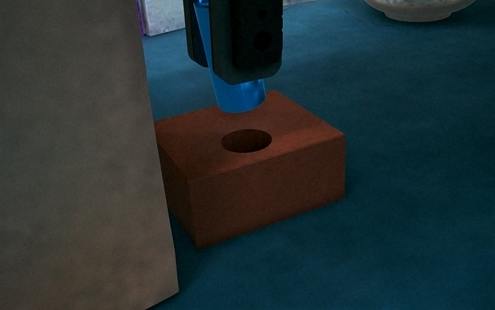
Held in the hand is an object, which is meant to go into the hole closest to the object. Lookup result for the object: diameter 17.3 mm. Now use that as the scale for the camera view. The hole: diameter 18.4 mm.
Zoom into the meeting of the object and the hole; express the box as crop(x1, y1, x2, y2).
crop(200, 70, 300, 170)
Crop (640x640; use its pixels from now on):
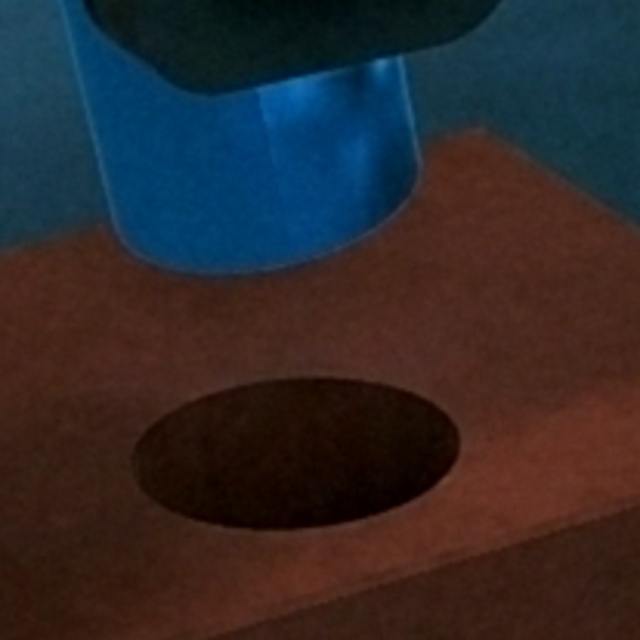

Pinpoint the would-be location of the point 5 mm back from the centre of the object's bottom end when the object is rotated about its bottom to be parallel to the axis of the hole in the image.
[261, 112]

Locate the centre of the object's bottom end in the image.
[268, 197]

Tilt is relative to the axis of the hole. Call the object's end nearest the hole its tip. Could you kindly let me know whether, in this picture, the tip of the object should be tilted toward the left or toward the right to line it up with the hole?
The tip should be tilted toward the left.

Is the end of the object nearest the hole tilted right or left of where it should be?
right

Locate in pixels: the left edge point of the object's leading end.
[115, 226]

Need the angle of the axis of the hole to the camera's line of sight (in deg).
63

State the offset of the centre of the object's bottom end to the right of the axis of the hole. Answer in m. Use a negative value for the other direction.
-0.0004

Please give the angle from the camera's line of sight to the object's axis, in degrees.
63

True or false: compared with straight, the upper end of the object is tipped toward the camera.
True

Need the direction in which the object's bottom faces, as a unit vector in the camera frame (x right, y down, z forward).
[0.18, 0.82, 0.54]

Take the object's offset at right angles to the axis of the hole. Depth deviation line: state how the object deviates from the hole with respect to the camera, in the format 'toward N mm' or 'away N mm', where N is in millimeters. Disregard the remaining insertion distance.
away 5.7 mm

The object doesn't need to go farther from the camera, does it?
No, it doesn't.

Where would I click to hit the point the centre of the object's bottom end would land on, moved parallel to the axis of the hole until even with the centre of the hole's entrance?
[284, 405]

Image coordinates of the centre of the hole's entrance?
[295, 450]

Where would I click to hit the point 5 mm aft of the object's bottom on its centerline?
[251, 116]
